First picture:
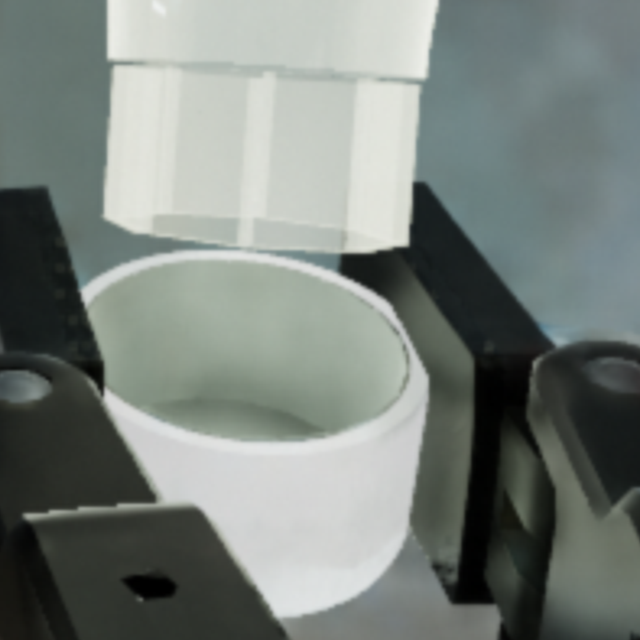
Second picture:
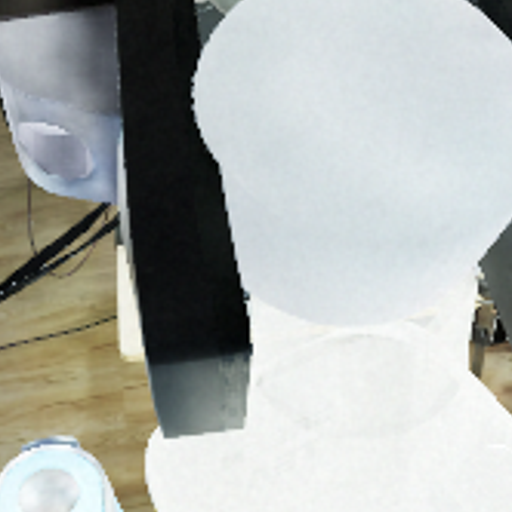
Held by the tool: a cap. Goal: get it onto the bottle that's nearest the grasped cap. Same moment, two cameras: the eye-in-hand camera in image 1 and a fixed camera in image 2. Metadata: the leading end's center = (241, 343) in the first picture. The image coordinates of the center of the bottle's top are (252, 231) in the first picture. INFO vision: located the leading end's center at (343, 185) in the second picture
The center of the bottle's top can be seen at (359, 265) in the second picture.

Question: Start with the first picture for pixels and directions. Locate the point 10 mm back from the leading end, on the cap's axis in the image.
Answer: (232, 441)

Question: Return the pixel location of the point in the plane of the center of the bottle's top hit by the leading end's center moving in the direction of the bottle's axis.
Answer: (249, 234)

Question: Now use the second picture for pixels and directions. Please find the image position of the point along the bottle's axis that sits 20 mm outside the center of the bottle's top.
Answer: (360, 108)

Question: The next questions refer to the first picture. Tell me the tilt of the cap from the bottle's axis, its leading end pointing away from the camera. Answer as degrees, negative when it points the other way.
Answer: -23

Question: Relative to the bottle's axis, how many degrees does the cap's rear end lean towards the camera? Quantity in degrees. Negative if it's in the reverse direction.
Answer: -23

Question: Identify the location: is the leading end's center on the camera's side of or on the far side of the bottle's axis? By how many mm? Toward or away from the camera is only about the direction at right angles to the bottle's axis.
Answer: 2.9 mm to the camera's side

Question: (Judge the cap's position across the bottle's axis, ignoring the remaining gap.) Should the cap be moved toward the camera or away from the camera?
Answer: away from the camera

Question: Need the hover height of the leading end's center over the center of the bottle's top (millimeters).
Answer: 9.1

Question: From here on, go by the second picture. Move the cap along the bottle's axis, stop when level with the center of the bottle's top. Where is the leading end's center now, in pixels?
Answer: (344, 250)

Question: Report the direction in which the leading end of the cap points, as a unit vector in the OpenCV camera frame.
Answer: [-0.22, 0.47, 0.86]

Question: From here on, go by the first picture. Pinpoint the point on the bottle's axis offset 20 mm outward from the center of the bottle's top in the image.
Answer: (235, 464)

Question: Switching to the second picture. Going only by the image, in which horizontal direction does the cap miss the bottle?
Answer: Leftward

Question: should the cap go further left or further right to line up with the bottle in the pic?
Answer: further right
